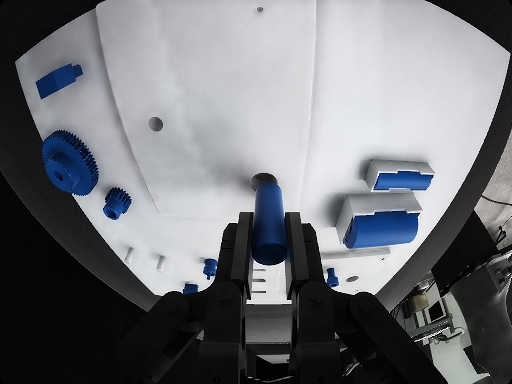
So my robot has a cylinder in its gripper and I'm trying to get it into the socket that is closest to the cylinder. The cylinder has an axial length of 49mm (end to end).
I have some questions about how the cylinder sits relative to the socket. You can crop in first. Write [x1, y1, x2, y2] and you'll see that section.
[190, 120, 360, 290]
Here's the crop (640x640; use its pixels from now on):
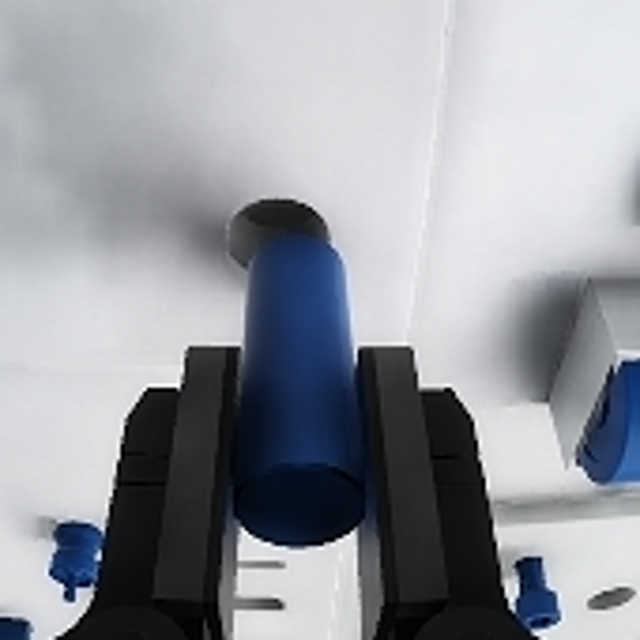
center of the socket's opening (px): (277, 240)
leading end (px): (296, 274)
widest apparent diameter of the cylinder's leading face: 98 px
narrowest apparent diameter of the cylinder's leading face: 81 px
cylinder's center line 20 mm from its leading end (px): (298, 352)
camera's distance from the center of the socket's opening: 13.4 cm
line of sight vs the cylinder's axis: 34 deg
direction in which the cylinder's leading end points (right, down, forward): [0.04, -0.56, 0.83]
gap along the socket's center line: 3 mm
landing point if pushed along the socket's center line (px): (296, 261)
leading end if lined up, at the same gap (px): (277, 252)
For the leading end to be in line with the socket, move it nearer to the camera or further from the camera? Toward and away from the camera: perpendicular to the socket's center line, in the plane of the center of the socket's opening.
nearer
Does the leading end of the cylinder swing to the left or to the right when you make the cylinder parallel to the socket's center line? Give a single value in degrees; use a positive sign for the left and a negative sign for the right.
0
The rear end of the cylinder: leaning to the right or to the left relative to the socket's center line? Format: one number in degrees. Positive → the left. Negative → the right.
0
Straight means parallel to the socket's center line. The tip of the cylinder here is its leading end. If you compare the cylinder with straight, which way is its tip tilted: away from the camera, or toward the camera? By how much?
Away from the camera, 8 degrees
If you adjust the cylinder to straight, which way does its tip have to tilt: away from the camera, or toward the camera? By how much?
Toward the camera, 8 degrees
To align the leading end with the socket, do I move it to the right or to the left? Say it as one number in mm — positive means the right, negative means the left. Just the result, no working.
-3
